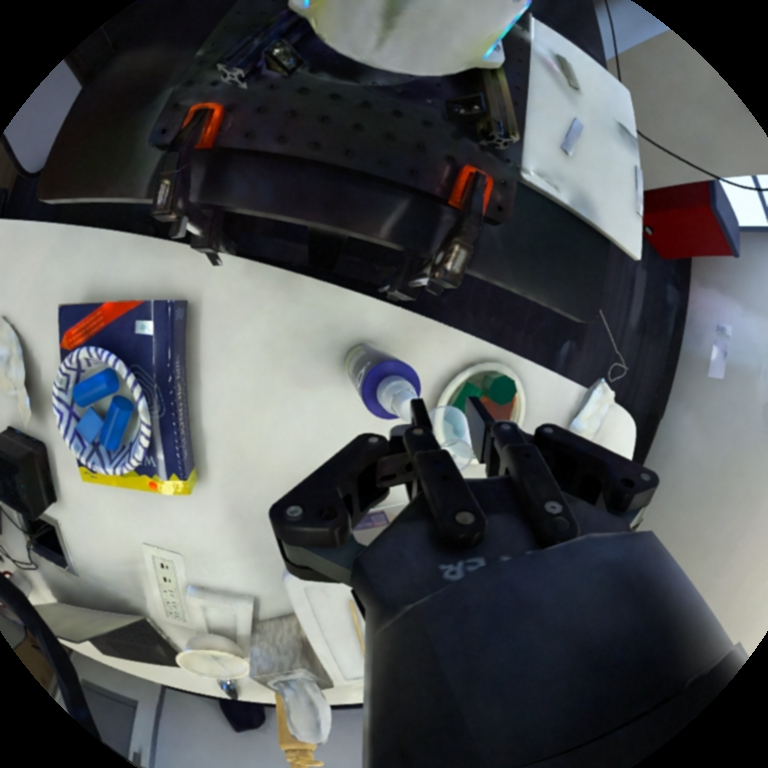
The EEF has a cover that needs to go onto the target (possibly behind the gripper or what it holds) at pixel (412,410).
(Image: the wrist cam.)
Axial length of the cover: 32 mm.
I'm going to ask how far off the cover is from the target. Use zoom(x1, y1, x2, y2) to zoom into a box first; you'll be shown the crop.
zoom(370, 330, 520, 480)
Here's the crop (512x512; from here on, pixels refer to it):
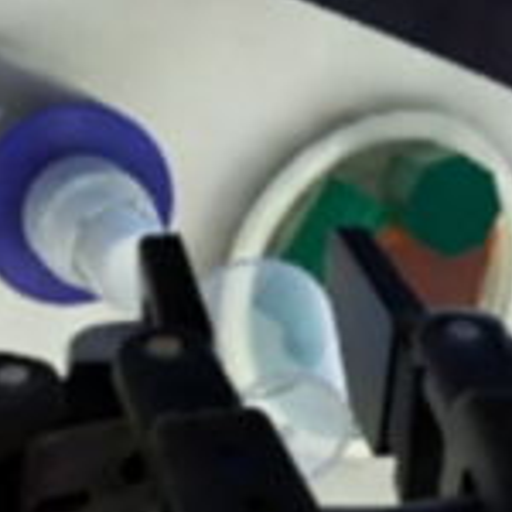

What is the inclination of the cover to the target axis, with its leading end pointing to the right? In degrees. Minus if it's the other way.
15

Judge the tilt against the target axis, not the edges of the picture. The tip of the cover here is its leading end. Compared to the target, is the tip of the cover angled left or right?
Right.

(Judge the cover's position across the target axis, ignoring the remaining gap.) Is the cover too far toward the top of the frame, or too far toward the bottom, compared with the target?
Too far toward the top

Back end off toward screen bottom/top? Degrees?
Toward screen bottom, 5°
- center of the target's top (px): (144, 275)
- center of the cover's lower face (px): (253, 330)
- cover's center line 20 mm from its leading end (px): (273, 392)
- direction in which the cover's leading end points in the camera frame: [0.03, -0.33, 0.94]
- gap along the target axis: 39.8 mm
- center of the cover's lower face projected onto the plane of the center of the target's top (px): (171, 257)
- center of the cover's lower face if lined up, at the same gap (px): (221, 351)
